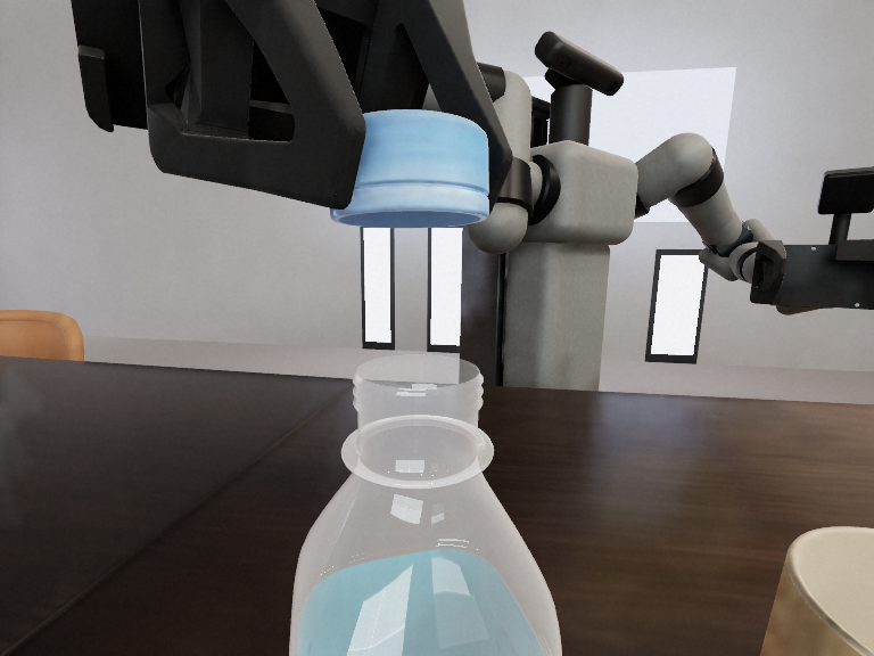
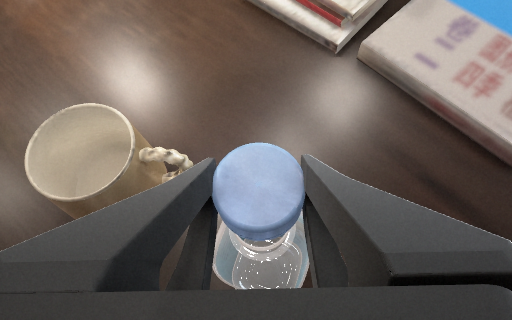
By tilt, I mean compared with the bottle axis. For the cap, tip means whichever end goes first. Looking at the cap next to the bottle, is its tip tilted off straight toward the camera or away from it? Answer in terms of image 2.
Its tip is tilted off away from the camera.
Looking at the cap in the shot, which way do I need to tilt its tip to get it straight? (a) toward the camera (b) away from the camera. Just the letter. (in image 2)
a
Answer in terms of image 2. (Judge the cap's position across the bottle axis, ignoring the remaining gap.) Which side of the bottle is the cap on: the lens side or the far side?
the lens side
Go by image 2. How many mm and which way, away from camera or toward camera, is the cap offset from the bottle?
1.9 mm toward the camera.
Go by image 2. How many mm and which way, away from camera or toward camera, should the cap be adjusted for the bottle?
1.9 mm away from the camera.
